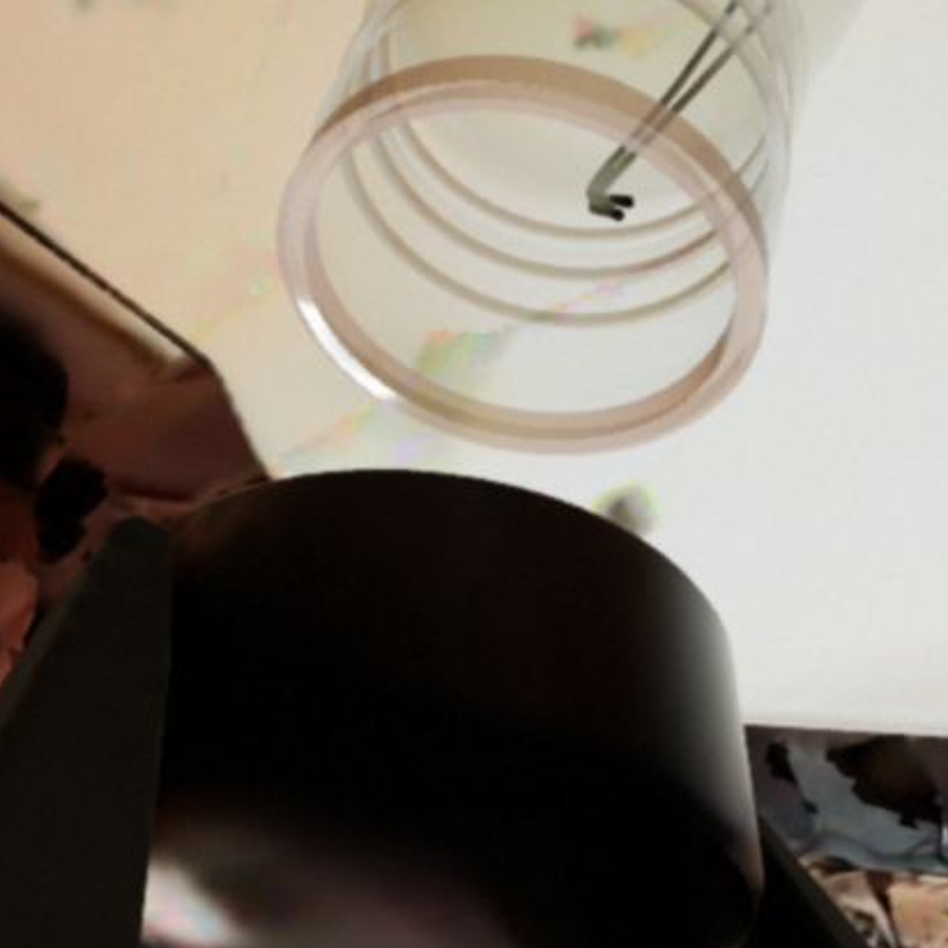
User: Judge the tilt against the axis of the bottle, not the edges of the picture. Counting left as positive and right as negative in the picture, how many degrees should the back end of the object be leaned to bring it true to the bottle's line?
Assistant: 9°
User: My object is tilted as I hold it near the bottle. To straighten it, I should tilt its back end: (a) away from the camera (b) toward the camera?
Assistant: a
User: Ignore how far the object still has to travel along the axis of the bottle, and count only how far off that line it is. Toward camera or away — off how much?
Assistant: 16.9 mm away from the camera.
